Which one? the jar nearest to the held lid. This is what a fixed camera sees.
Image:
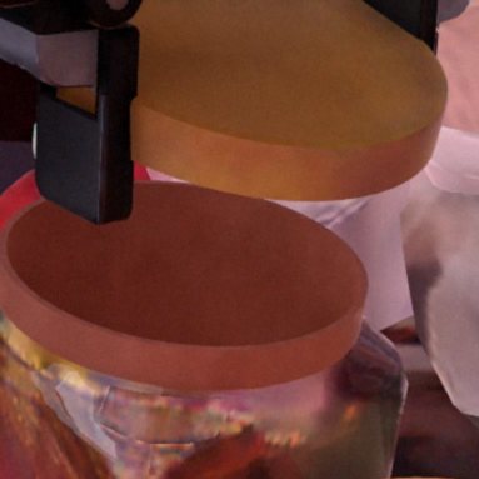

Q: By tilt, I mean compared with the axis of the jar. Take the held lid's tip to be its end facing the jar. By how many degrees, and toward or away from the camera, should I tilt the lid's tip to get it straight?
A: 6 degrees, toward the camera.
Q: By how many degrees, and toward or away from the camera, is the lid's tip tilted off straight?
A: 6 degrees, away from the camera.
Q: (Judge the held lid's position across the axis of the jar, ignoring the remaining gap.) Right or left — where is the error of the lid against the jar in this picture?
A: Right
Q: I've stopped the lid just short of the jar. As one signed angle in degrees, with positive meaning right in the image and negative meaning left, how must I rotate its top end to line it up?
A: -4°
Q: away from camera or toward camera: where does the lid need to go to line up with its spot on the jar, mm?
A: toward camera, 6.4 mm
